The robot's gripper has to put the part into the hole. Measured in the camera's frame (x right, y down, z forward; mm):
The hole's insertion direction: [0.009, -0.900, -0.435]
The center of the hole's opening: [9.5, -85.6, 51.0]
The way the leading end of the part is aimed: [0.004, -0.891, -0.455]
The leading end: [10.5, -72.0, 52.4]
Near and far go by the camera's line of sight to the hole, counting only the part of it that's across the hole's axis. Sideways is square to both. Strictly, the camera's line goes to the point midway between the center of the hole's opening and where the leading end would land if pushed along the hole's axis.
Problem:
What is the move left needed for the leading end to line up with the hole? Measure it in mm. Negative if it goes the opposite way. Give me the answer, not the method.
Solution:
1.6

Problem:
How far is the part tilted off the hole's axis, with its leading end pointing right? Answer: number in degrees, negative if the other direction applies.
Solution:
-0.1

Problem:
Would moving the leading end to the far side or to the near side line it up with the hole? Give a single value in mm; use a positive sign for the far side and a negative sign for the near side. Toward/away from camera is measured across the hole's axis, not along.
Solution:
4.5

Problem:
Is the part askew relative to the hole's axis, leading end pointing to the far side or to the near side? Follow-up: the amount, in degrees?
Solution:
1.3 degrees to the near side
